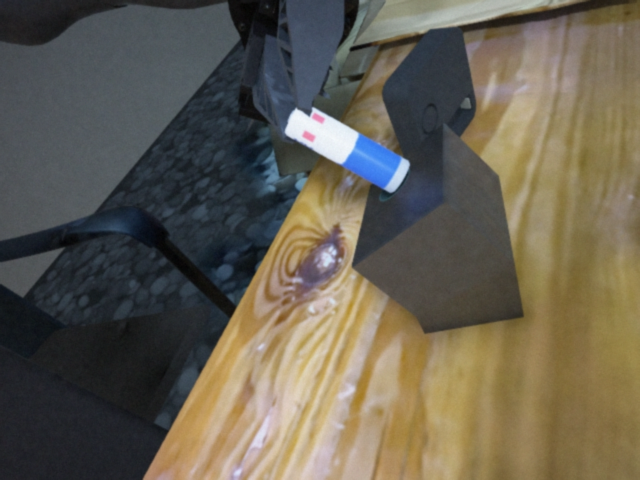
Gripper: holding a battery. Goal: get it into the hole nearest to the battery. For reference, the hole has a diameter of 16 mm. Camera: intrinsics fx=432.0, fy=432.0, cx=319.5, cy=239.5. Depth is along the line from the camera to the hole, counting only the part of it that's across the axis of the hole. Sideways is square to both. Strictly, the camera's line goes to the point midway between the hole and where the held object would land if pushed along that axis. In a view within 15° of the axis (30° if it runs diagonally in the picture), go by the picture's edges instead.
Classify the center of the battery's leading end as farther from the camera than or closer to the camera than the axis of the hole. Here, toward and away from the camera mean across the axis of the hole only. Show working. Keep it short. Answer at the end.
Leading end at x=401, y=178, hole at x=394, y=184
Gap along the axis ≈ 2.2 mm
Pushed straight in, it lands at x=404, y=181
Its miss has a component of 5.8 px closer to the camera
Scale that way ≈ 0.82 px/mm
Offset = 5.8 / 0.82 = 7.1 mm
Final answer: closer
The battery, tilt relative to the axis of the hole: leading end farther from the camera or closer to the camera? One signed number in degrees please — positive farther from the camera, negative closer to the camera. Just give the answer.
-9
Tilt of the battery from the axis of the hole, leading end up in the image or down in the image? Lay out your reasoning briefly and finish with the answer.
Leading end at x=401, y=178
30 mm back along its center line: x=335, y=141
If it were straight, that would be at x=345, y=128
The difference has a component of 16.0 px down in the image
At about 2.65 px/mm, that's 16.0 / 2.65 = 6.0 mm
Its rear end leans asin(6.0 / 30) = 12° that way, so its leading end points up in the image
Final answer: up
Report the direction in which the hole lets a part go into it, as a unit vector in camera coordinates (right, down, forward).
[0.76, 0.58, 0.28]
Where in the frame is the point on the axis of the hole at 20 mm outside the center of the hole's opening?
x=359, y=153
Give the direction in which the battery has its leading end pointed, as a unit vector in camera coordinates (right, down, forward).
[0.88, 0.47, 0.09]
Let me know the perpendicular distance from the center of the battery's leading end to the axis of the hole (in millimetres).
8.0 mm
